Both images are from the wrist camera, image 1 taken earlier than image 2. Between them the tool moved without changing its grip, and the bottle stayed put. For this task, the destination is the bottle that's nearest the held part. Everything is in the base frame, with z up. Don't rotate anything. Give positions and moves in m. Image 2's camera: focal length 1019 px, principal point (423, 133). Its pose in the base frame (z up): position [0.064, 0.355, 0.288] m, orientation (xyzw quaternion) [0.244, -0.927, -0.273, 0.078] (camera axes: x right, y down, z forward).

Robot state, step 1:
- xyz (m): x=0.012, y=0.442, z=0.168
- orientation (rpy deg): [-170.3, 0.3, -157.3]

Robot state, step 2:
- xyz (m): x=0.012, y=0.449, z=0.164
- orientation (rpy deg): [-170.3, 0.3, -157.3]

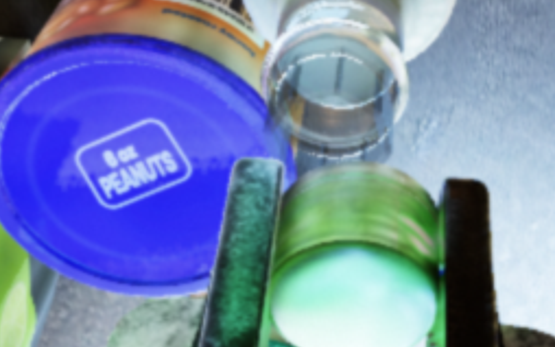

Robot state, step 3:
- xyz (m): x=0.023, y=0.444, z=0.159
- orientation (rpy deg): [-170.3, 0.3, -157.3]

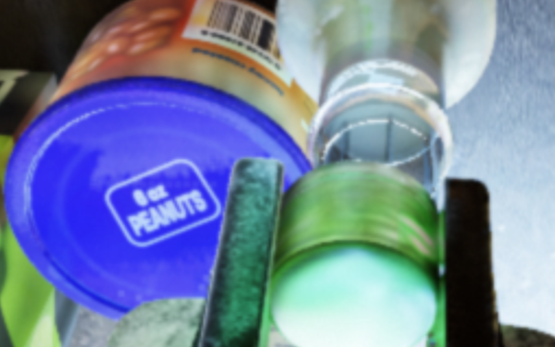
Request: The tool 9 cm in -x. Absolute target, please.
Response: x=-0.067, y=0.444, z=0.159

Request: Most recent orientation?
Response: [-170.3, 0.3, -157.3]
